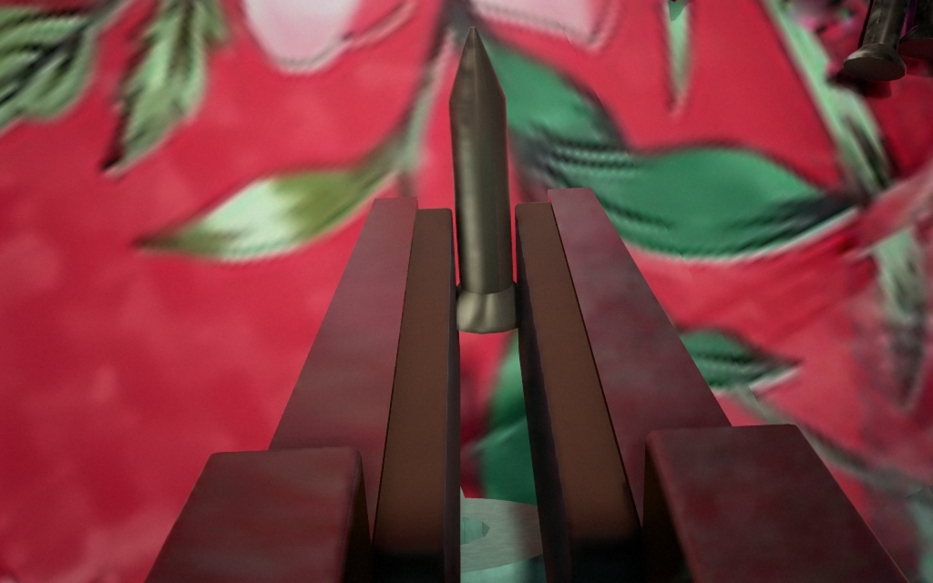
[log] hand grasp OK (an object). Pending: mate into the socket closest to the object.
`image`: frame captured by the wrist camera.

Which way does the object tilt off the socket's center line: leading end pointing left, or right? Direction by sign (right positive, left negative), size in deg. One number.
+1
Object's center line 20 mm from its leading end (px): (475, 82)
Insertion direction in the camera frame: [0.05, 1.00, 0.01]
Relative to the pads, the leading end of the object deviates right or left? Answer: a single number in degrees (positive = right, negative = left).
+1
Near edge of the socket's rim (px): (421, 550)
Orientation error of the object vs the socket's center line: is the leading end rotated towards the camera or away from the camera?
Away
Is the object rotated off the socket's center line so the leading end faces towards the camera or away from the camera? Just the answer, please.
Away
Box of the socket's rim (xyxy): [356, 515, 490, 550]
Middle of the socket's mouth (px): (423, 531)
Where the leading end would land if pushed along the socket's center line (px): (498, 528)
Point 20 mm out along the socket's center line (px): (412, 301)
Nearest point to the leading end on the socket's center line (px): (413, 315)
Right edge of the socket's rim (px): (490, 528)
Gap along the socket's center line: 18.8 mm
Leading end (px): (488, 312)
